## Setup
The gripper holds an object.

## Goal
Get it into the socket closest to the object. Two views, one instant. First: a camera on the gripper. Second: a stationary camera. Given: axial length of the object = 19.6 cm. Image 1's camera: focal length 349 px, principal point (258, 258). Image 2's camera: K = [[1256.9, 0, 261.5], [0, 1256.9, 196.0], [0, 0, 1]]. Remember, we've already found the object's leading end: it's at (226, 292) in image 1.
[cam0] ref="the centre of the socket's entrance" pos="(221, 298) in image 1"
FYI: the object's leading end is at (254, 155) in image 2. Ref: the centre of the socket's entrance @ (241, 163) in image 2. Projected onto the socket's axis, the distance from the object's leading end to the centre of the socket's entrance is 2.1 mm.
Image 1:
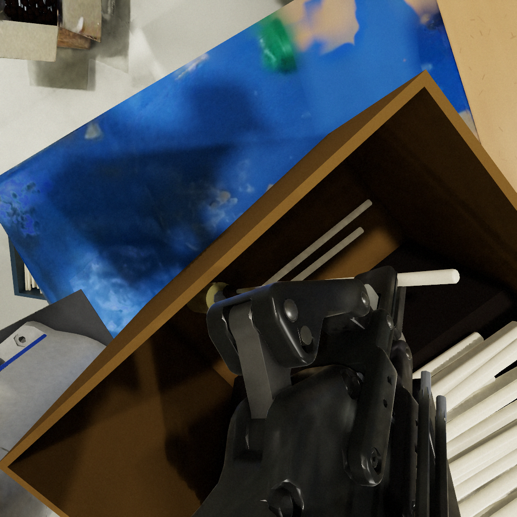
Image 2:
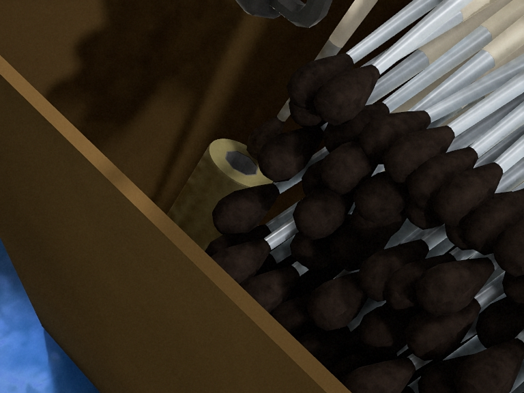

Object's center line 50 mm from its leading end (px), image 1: (259, 289)
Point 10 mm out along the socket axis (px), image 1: (226, 298)
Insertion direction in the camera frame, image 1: [-0.53, 0.08, 0.84]
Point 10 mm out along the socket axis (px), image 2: (253, 144)
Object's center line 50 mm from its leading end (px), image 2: (324, 58)
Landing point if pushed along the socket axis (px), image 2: (251, 159)
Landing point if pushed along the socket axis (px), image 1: (225, 292)
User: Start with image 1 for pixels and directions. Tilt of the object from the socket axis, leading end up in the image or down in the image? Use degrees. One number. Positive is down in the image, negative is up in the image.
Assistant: 2
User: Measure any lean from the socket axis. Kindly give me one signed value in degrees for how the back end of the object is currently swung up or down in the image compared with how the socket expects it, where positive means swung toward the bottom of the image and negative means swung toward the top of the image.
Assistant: -2°
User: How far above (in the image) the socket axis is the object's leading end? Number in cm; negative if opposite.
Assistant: 0.57
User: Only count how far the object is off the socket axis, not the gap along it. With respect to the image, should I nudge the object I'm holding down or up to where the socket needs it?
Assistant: down
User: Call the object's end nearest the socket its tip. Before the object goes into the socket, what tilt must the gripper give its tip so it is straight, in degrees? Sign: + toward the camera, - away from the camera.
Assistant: -3°
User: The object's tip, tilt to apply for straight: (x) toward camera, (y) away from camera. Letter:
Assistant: y
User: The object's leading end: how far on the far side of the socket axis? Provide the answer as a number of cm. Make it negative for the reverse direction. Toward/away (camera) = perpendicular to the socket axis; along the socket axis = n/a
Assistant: 0.37
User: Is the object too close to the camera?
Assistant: No.
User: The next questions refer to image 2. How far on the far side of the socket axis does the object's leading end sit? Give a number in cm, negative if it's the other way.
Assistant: 0.63
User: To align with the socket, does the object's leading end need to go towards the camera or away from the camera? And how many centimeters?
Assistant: Towards, 0.63 cm
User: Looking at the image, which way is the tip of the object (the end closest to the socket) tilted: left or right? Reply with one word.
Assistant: left
